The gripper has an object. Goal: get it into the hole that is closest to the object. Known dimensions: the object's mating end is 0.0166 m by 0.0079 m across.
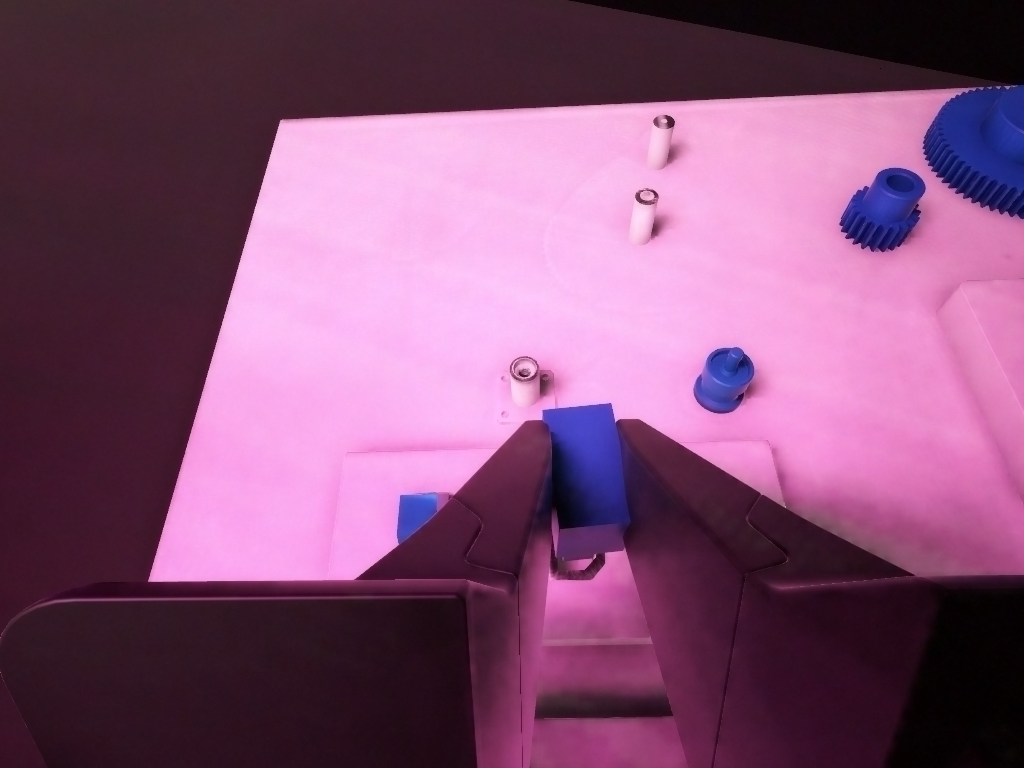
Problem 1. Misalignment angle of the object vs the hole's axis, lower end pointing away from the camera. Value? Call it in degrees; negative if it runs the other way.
0
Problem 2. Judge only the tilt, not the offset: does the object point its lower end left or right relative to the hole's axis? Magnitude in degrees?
Left, 1°
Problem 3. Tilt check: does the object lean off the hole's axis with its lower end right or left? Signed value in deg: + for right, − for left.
-1
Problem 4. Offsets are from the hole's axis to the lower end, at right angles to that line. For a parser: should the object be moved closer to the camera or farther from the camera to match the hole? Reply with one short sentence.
It should be moved farther from the camera.
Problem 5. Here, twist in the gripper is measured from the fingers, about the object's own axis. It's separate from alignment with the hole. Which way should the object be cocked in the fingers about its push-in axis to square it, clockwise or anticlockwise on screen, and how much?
clockwise, 6°
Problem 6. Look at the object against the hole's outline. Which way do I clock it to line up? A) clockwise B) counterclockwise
A
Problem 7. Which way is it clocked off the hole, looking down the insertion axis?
Counterclockwise
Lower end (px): (576,517)
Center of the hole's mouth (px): (575,533)
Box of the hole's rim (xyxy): [554, 499, 596, 570]
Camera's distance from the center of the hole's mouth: 16.1 cm
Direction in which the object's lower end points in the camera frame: [0.03, 0.52, 0.85]
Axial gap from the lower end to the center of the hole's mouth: 33.8 mm
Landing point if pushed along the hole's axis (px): (570,563)
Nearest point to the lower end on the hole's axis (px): (582,482)
